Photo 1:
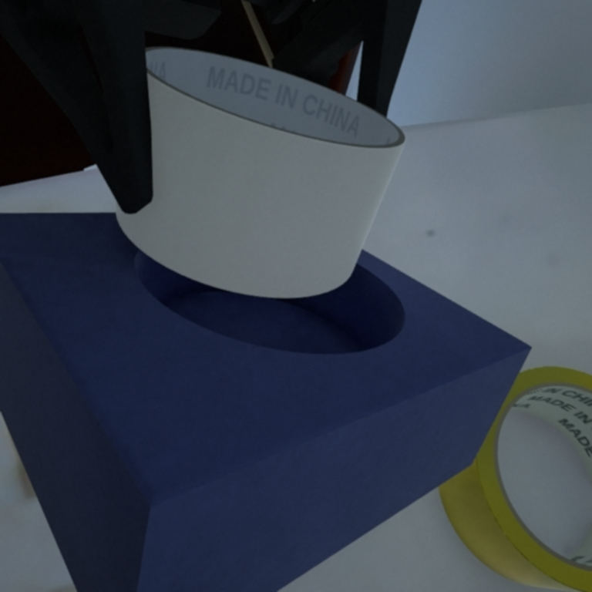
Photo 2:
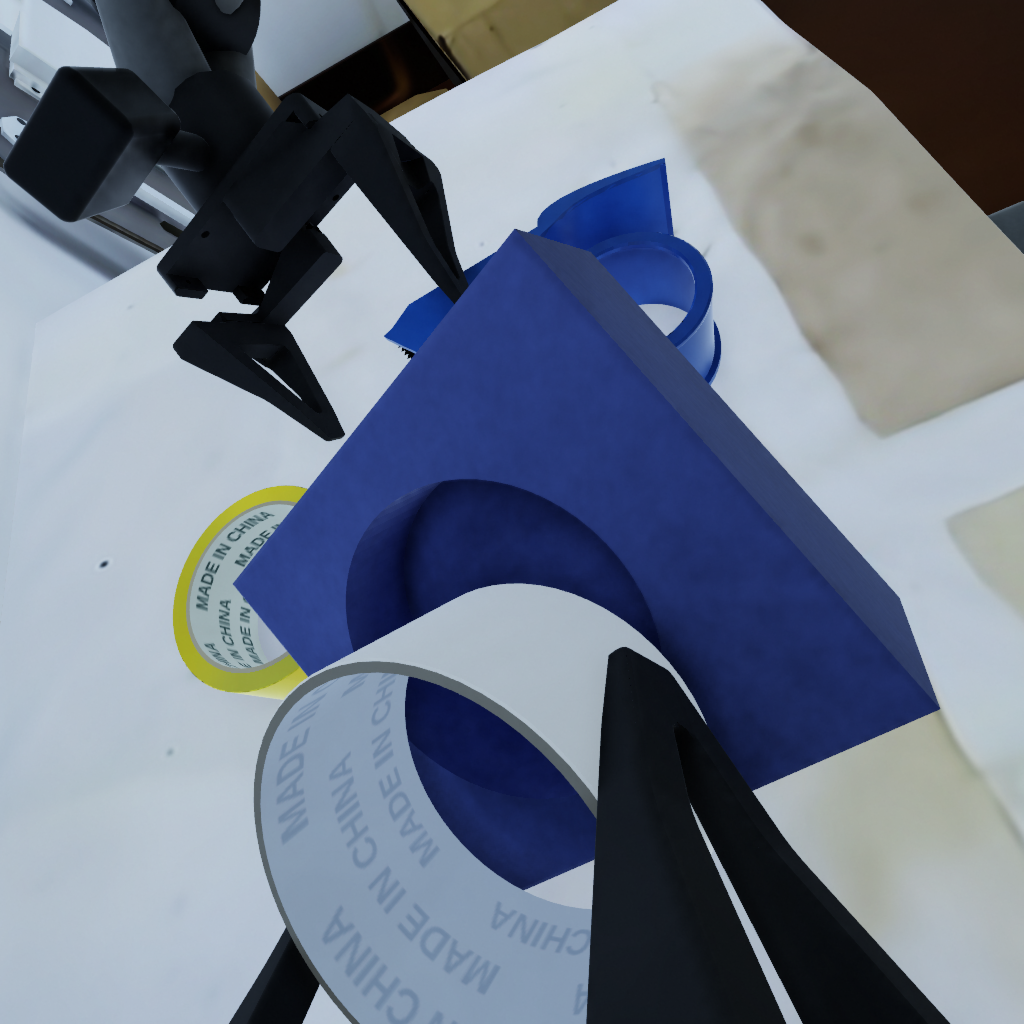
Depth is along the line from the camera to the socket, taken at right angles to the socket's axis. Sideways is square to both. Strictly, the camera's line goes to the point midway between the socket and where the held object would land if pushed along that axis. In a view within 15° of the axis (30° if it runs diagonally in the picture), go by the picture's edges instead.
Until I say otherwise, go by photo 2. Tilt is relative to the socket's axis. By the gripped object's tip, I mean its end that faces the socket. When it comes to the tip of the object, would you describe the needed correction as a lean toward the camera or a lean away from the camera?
Toward
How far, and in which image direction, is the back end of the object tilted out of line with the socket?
6° to the left
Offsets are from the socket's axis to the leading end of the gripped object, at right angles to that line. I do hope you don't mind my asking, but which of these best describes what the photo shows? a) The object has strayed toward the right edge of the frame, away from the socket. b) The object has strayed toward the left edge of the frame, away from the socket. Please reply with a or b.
a
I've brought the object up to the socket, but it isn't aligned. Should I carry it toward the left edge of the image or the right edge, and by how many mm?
The left edge, 23.8 mm
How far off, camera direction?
9.9 mm too far from the camera.
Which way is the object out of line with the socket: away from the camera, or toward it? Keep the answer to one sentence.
It is out of line away from the camera.
